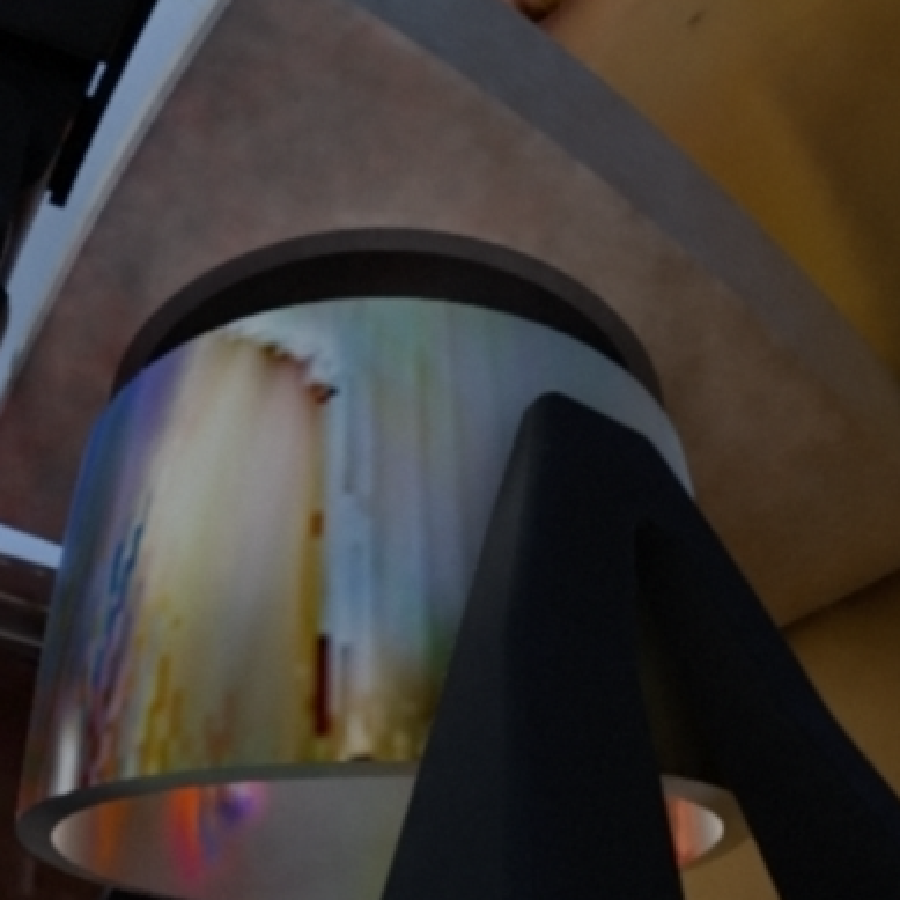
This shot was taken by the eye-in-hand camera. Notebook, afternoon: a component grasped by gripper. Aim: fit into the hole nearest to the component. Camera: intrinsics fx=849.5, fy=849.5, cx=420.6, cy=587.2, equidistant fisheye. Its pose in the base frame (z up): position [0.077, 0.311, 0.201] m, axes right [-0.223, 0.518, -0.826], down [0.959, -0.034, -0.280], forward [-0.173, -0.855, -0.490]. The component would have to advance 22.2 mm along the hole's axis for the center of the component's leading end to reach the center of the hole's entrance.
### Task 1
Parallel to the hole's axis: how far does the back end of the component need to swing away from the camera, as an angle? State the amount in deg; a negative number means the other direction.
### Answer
-1.3

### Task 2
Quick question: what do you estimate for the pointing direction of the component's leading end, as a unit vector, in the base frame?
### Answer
[-0.91, -0.41, 0.03]

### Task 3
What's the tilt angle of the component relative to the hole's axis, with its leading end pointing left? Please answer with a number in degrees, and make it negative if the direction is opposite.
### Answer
0.9

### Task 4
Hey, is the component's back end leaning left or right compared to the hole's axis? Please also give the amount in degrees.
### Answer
Right, 0.9°

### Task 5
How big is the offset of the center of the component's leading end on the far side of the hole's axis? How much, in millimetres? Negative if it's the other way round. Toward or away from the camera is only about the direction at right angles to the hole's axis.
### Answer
-11.1

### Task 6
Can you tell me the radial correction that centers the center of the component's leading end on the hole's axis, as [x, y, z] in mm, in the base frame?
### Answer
[3.9, -8.5, -6.1]
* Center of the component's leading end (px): [383, 529]
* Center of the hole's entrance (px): [386, 458]
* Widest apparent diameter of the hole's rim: 513 px
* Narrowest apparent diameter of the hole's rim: 339 px
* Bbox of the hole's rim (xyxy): [130, 250, 643, 589]
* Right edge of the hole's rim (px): [635, 465]
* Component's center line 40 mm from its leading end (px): [386, 813]
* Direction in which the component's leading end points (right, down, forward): [-0.03, -0.87, 0.50]
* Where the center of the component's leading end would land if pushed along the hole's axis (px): [385, 412]
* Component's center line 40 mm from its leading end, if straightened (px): [381, 811]
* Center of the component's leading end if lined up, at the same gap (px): [384, 572]
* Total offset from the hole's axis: 11.1 mm
